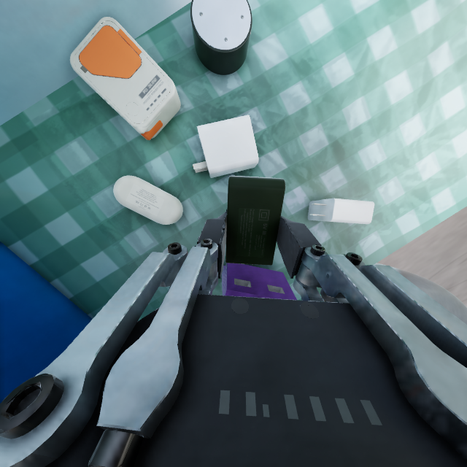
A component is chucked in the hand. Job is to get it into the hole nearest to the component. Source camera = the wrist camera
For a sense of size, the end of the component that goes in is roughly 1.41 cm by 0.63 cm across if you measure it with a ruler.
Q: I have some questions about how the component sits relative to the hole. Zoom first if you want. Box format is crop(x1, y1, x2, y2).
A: crop(210, 210, 310, 310)
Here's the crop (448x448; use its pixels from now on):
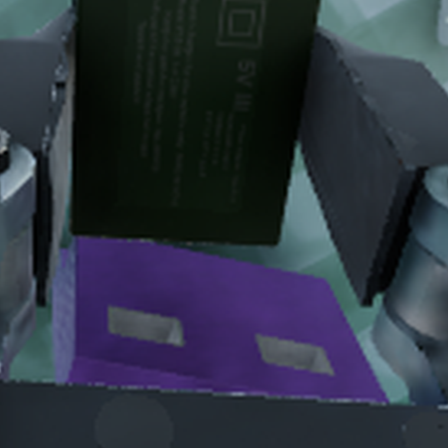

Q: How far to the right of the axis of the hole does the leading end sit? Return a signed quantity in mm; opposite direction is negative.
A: -4.3

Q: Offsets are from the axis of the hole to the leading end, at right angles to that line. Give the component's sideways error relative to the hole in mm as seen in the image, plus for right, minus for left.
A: -4.3 mm

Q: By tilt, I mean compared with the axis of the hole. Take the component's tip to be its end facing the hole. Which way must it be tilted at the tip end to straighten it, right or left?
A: left

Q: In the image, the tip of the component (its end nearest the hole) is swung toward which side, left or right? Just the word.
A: right
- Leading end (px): [158, 235]
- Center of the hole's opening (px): [145, 325]
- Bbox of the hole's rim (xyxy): [112, 307, 180, 344]
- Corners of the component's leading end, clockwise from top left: [126, 226], [188, 229], [191, 245], [126, 242]
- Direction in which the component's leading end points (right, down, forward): [-0.05, 0.93, 0.37]
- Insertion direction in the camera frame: [-0.26, 0.89, 0.38]
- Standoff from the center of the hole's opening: 24.3 mm
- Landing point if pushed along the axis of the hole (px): [128, 320]
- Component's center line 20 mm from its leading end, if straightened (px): [186, 158]
